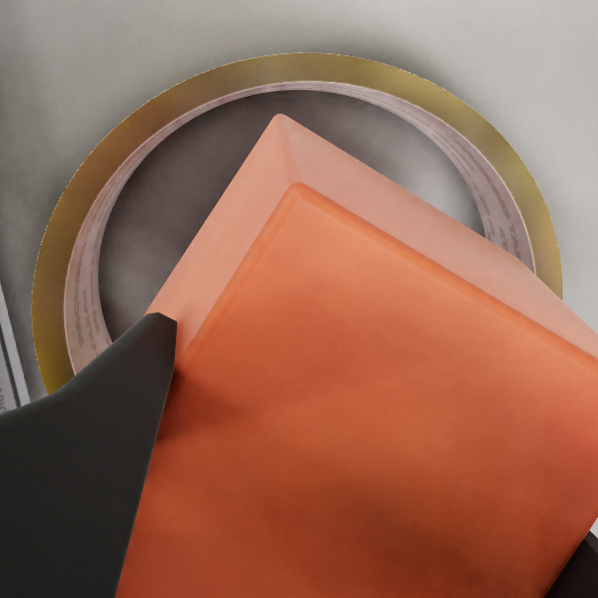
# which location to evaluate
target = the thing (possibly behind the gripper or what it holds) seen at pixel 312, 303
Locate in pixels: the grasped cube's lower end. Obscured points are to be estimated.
[320, 319]
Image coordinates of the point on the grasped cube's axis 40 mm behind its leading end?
[348, 456]
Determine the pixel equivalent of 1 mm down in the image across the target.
6.0
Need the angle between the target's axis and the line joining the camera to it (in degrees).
13 degrees
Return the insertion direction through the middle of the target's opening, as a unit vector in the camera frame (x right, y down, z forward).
[-0.18, -0.04, 0.98]
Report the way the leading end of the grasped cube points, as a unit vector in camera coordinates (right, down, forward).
[-0.20, -0.18, 0.96]
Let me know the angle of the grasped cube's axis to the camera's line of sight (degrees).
23 degrees
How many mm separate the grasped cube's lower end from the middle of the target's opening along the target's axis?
Unclear from nearly end-on: probably 3 to 18 mm. A look from the side would help.
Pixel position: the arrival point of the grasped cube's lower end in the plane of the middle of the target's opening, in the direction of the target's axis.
[317, 310]
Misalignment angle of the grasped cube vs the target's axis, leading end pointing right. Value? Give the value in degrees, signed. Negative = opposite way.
-1
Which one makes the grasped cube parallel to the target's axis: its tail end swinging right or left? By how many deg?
Left, 1 degree
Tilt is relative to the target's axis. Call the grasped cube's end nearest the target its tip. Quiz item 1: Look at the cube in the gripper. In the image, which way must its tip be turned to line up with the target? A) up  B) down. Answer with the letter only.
B
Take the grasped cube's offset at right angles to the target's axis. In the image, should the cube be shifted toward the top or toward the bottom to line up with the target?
Toward the top
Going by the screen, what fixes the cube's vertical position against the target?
Bring it higher
